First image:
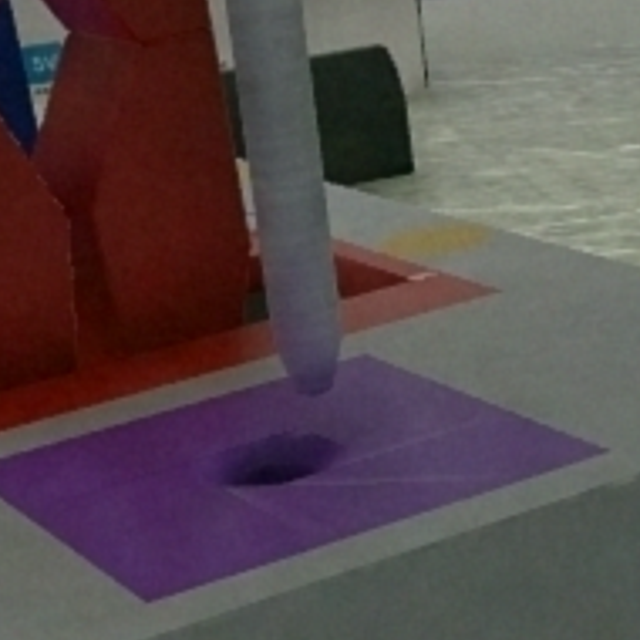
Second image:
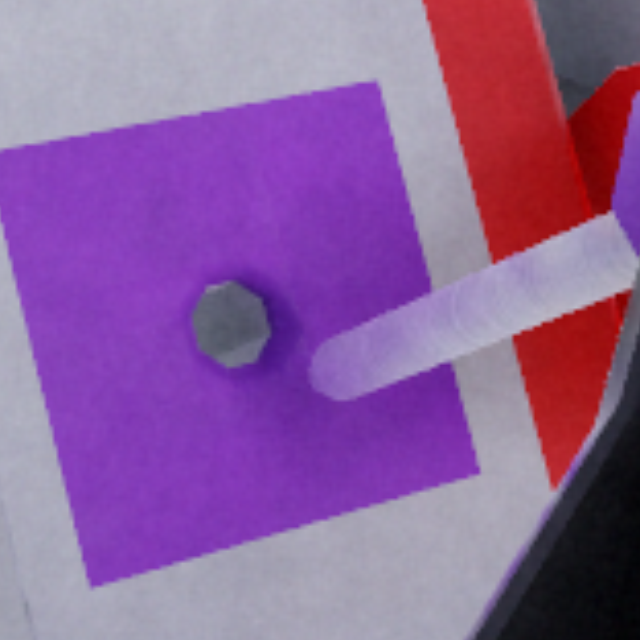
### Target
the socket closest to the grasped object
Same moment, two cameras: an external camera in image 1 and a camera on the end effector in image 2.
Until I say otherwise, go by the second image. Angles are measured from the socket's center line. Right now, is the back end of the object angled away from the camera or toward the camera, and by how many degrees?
Toward the camera, 3 degrees
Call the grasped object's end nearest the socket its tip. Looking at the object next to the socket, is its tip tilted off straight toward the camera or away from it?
Its tip is tilted off away from the camera.
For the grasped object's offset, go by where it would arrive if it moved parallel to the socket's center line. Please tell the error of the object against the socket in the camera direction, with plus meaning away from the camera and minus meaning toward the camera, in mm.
+3.5 mm
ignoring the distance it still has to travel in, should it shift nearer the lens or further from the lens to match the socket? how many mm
nearer the lens, 3.5 mm
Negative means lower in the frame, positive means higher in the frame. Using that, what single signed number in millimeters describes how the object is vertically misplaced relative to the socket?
-6.7 mm
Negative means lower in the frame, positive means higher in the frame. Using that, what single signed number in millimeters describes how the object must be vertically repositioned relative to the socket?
+6.7 mm
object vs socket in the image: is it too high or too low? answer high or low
low
